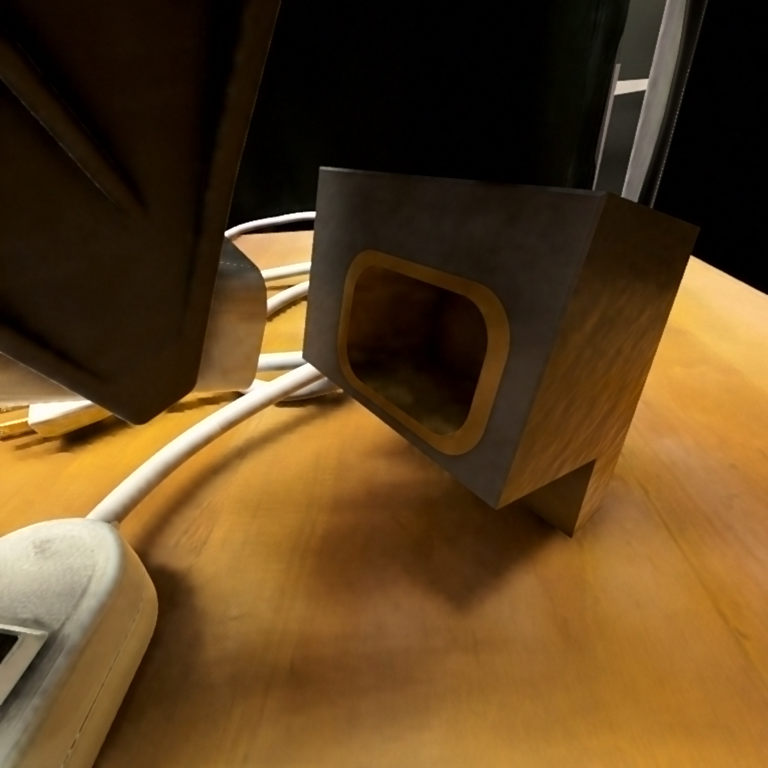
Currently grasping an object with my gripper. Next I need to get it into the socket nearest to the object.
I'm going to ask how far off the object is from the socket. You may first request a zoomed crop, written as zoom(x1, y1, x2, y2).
zoom(90, 150, 540, 600)
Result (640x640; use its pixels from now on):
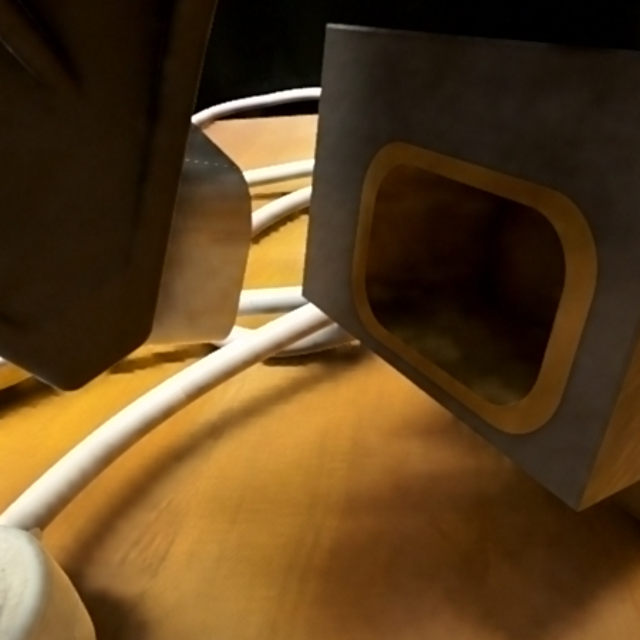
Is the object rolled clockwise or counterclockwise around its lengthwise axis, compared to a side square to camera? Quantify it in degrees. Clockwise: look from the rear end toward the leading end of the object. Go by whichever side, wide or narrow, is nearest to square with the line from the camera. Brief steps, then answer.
Across its leading end, its midline runs from (185, 293) to (208, 135)
Square to the camera, that would run from (196, 303) to (196, 131)
So it's rolled about 22° clockwise
So: Clockwise, 22°
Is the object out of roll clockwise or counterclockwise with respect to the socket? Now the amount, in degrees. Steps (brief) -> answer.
Across its leading end, its midline runs from (185, 293) to (208, 135)
Matched to the socket, that would run from (189, 298) to (203, 132)
So it's rolled about 8° clockwise
So: Clockwise, 8°
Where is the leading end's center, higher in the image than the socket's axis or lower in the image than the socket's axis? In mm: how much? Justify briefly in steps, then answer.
Leading end at (196, 219), socket at (445, 277)
Gap along the axis ≈ 32.6 mm
Pushed straight in, it lands at (366, 219)
Its miss has a component of 61.1 px up in the image
Scale that way ≈ 5.59 px/mm
Offset = 61.1 / 5.59 = 10.9 mm
So: Higher, 10.9 mm
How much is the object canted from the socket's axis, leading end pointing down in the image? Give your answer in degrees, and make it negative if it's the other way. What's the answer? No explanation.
4
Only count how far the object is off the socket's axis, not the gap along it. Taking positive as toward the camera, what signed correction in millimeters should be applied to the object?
+22.8 mm
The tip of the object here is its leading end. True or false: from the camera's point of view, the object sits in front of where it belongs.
False
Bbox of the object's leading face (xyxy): [156, 110, 253, 341]
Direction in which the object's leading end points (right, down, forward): [0.77, -0.06, 0.63]
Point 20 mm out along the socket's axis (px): (342, 286)
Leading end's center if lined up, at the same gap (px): (260, 293)
